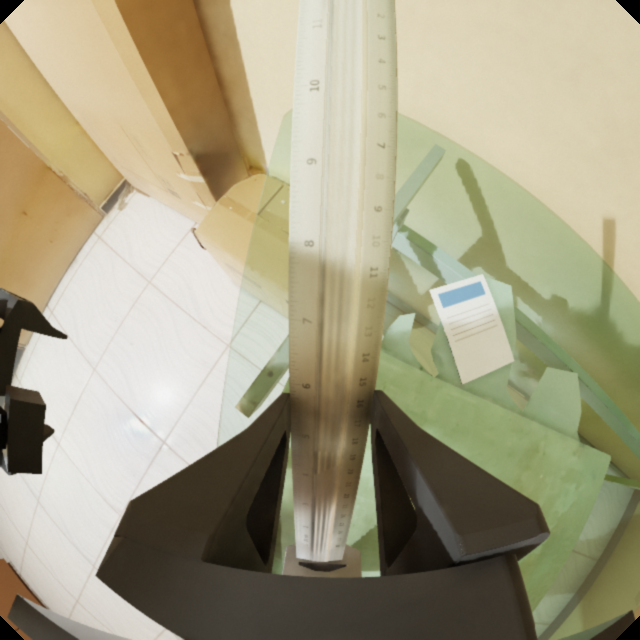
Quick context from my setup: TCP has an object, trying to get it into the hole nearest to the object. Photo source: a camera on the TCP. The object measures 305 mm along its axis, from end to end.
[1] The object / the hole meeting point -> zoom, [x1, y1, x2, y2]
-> [250, 470, 380, 600]
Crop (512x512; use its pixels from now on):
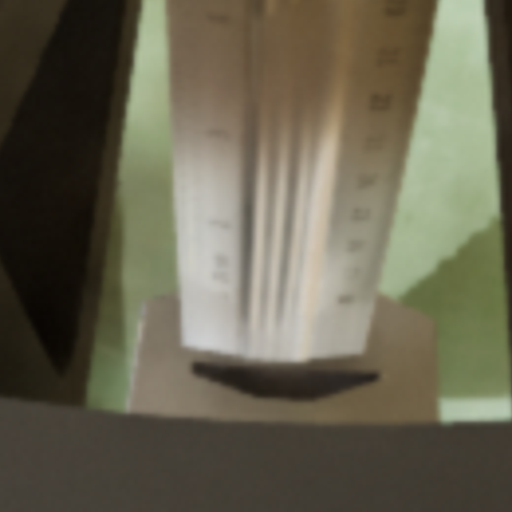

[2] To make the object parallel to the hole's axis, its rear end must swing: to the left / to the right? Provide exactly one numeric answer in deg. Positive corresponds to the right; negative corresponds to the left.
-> 1.0

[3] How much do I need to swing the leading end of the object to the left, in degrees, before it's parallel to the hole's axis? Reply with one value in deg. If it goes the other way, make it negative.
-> 1.0

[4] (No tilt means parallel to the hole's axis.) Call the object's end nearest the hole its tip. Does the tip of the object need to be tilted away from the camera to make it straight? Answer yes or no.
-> no

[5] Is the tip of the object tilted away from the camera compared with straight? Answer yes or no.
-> yes

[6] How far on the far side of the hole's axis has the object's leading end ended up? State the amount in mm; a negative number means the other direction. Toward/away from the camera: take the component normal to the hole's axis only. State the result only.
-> -0.6
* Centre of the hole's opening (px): (286, 384)
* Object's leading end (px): (273, 354)
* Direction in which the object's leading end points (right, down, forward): [-0.03, 0.93, 0.36]
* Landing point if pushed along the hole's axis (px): (268, 384)
